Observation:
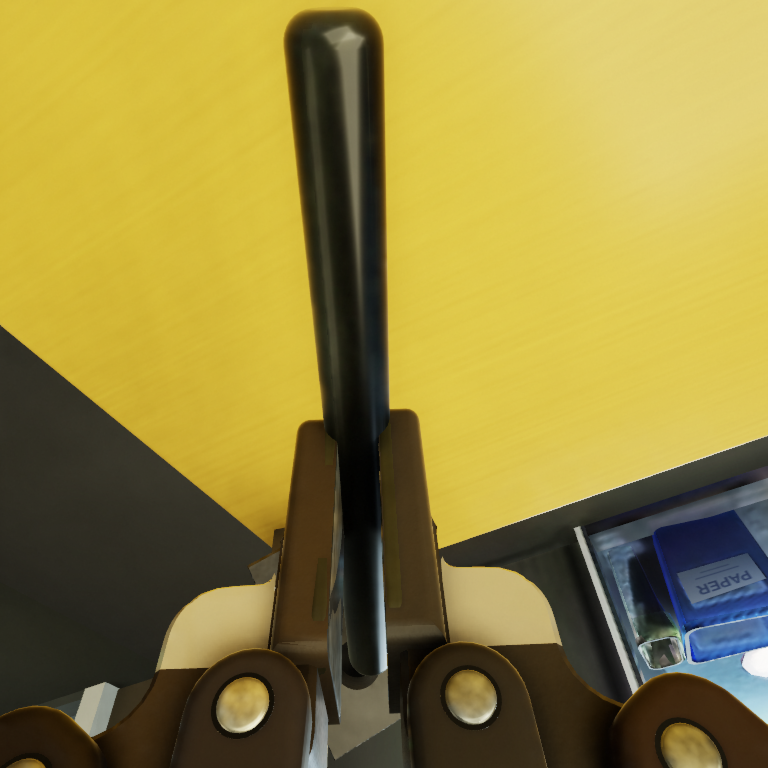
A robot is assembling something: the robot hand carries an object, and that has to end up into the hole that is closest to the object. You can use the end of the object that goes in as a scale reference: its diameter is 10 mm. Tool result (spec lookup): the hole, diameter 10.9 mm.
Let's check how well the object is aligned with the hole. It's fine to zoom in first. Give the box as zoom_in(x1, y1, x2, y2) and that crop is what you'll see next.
zoom_in(210, 508, 470, 768)
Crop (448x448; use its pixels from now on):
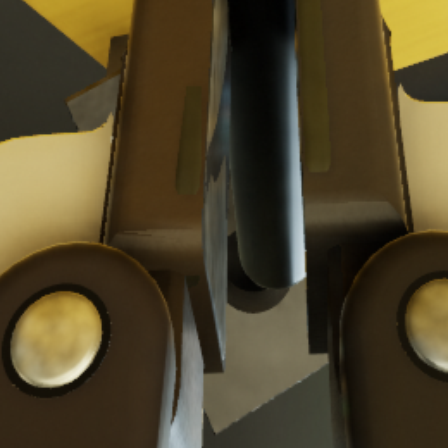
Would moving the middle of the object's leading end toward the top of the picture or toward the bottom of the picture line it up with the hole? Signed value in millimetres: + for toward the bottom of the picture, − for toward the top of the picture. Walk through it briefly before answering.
Leading end at (277, 260), hole at (254, 268)
Gap along the axis ≈ 6.3 mm
Pushed straight in, it lands at (277, 253)
Its miss has a component of 15.2 px toward the top of the picture
Scale that way ≈ 8.02 px/mm
Offset = 15.2 / 8.02 = 1.9 mm
So: 1.9
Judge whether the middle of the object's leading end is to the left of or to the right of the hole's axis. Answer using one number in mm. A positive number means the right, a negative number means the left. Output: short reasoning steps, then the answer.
Leading end at (277, 260), hole at (254, 268)
Gap along the axis ≈ 6.3 mm
Pushed straight in, it lands at (277, 253)
Its miss has a component of 22.8 px to the right
Scale that way ≈ 7.28 px/mm
Offset = 22.8 / 7.28 = 3.1 mm
So: 3.1
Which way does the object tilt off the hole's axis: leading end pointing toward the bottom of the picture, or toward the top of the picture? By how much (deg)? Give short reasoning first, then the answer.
Leading end at (277, 260)
30 mm back along its center line: (269, 125)
If it were straight, that would be at (283, 301)
The difference has a component of 171.4 px toward the top of the picture
At about 10.06 px/mm, that's 171.4 / 10.06 = 17.0 mm
Its rear end leans asin(17.0 / 30) = 35° that way, so its leading end points toward the bottom of the picture
So: 35° down
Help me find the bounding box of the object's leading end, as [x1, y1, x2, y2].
[243, 226, 312, 295]
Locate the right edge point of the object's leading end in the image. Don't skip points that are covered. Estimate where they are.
(312, 258)
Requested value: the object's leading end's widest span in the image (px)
70
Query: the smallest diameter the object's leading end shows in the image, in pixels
68
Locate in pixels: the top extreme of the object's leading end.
(278, 226)
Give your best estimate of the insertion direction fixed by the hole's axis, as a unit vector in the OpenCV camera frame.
[-0.04, 0.32, 0.95]
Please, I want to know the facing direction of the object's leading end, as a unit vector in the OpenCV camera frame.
[0.02, 0.80, 0.60]
